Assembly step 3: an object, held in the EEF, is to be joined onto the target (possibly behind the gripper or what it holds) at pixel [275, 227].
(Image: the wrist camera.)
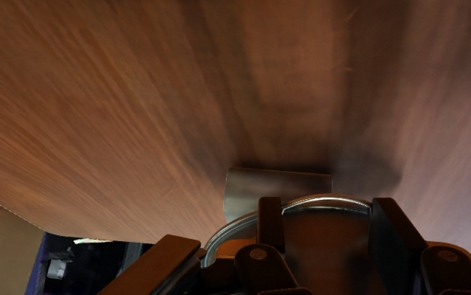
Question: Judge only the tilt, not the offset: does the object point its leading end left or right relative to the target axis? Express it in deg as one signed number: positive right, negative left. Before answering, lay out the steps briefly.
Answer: Leading end at x=308, y=260
10 mm back along its center line: x=310, y=281
If it were straight, that would be at x=306, y=283
The difference has a component of 3.3 px right
At about 2.32 px/mm, that's 3.3 / 2.32 = 1.4 mm
Its tail end leans asin(1.4 / 10) = 8° that way, so its leading end points left
Answer: -8
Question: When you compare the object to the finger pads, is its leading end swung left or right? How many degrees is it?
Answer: left, 1°
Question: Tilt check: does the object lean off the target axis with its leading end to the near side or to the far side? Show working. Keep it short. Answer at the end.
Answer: If it were straight, the object would be seen about 76° from end-on
It's seen about 63° from end-on
Its tail end leans 76 - 63 = 13° to the near side, so its leading end points to the far side
Answer: far side
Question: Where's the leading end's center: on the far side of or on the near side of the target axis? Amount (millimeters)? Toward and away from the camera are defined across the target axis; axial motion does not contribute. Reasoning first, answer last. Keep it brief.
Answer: Leading end at x=308, y=260, target at x=275, y=227
Gap along the axis ≈ 14.3 mm
Pushed straight on, it lands at x=310, y=229
Its miss has a component of 0.9 px to the near side
Scale that way ≈ 0.64 px/mm
Offset = 0.9 / 0.64 = 1.4 mm
Answer: near side, 1.4 mm
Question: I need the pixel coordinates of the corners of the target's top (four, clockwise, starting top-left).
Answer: x=221, y=212, x=330, y=222, x=325, y=241, x=229, y=231
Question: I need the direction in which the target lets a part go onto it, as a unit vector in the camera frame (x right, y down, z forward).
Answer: [0.13, -0.89, 0.43]
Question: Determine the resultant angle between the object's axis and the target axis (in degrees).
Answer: 16°
